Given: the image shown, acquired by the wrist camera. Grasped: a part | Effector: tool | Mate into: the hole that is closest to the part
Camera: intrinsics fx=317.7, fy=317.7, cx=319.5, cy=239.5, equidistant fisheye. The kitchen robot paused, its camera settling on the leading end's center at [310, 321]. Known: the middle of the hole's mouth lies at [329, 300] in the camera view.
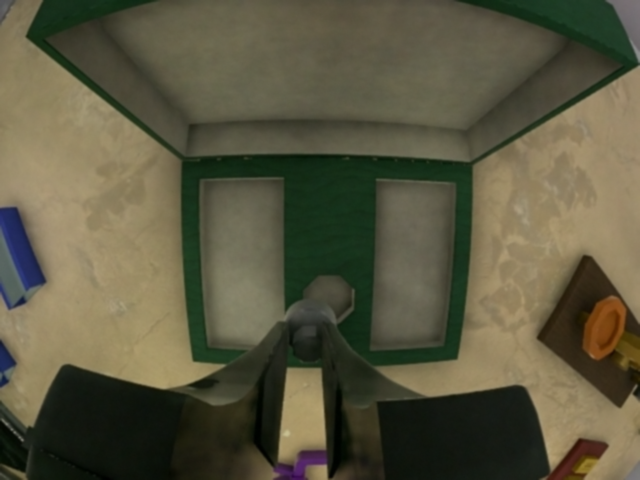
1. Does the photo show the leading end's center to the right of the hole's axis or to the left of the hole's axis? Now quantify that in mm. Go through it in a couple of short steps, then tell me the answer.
Leading end at [310, 321], hole at [329, 300]
Gap along the axis ≈ 21.2 mm
Pushed straight in, it lands at [310, 307]
Its miss has a component of 19.1 px left
Scale that way ≈ 1.75 px/mm
Offset = 19.1 / 1.75 = 10.9 mm
Answer: Left, 10.9 mm

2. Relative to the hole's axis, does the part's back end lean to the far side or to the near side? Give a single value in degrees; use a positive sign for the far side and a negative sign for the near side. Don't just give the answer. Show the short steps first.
Leading end at [310, 321]
20 mm back along its center line: [309, 341]
If it were straight, that would be at [309, 336]
The difference has a component of 5.0 px to the far side
At about 2.0 px/mm, that's 5.0 / 2.0 = 2.5 mm
Its back end leans asin(2.5 / 20) = 7° that way, so its leading end points to the near side
Answer: 7

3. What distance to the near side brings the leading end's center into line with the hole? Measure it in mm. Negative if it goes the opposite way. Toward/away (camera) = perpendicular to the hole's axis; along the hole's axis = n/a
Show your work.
Leading end at [310, 321], hole at [329, 300]
Gap along the axis ≈ 21.2 mm
Pushed straight in, it lands at [310, 307]
Its miss has a component of 5.8 px to the far side
Scale that way ≈ 1.66 px/mm
Offset = 5.8 / 1.66 = 3.5 mm
Answer: 3.5

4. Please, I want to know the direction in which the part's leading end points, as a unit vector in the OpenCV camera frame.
[-0.01, -0.23, 0.97]
